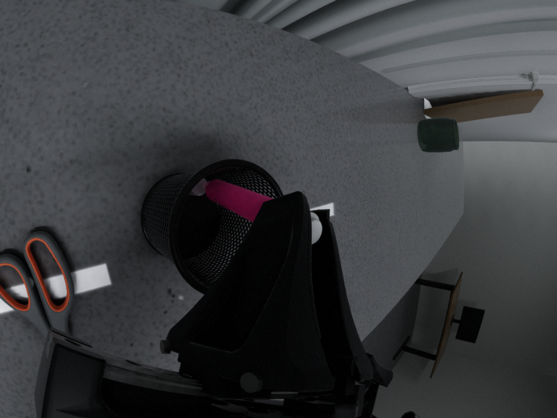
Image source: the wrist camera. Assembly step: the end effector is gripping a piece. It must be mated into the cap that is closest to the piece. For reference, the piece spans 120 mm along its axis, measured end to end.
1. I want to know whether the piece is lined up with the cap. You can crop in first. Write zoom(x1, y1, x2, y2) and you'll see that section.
zoom(150, 130, 250, 230)
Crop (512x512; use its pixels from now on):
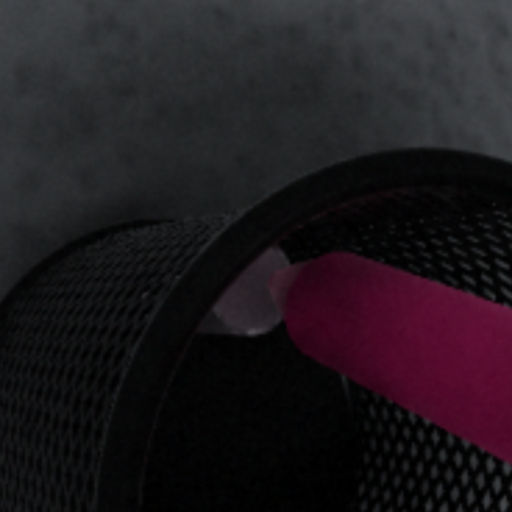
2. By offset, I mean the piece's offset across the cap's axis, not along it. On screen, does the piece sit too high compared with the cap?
Yes
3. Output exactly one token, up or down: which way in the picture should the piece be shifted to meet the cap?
down
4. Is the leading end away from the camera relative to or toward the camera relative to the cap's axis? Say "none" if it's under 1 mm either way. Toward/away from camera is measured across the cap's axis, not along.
toward
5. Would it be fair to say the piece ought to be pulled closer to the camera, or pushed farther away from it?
pushed
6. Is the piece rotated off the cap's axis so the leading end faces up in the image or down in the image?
up
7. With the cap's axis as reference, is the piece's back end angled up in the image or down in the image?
down
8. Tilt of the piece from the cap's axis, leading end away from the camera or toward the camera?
away
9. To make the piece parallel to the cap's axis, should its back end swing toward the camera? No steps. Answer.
no
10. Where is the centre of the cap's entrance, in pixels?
(251, 285)
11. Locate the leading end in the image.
(276, 281)
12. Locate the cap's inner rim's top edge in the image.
(251, 241)
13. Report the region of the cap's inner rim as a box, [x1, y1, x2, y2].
[211, 241, 290, 329]
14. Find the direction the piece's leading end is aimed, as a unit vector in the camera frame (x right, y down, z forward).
[-0.61, -0.24, 0.76]
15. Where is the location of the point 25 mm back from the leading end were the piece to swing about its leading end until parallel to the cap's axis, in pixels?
(355, 279)
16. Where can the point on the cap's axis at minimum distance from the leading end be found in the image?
(287, 285)
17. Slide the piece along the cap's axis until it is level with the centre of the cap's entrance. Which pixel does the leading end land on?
(241, 281)
